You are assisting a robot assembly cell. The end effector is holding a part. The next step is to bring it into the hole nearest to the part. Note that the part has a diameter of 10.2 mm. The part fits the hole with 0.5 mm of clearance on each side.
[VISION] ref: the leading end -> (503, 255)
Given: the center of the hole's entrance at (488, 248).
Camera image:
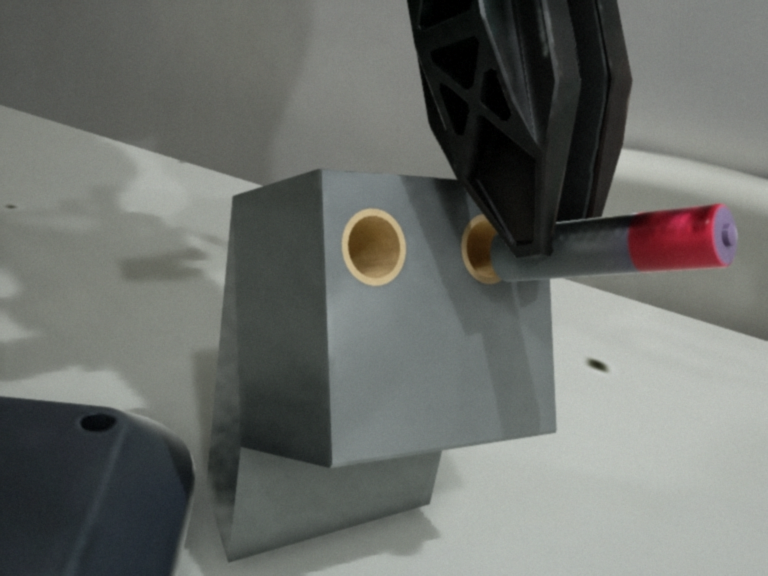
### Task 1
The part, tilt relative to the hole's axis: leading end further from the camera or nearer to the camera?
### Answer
Nearer
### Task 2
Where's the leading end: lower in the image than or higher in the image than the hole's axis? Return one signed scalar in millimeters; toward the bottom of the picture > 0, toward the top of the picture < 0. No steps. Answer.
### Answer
1.6
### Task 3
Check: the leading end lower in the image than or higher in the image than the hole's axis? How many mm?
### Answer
Lower, 1.6 mm
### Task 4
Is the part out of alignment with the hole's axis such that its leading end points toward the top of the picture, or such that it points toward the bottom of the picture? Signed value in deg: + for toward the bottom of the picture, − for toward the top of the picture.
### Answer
-1.2
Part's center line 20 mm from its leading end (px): (595, 247)
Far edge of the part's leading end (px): (518, 253)
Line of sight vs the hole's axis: 42.1°
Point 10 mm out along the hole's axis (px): (524, 244)
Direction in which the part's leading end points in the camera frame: [-0.73, 0.05, 0.69]
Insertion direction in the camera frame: [-0.57, 0.05, 0.82]
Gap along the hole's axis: 4.3 mm
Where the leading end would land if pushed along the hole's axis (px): (488, 257)
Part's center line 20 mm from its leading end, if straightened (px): (581, 246)
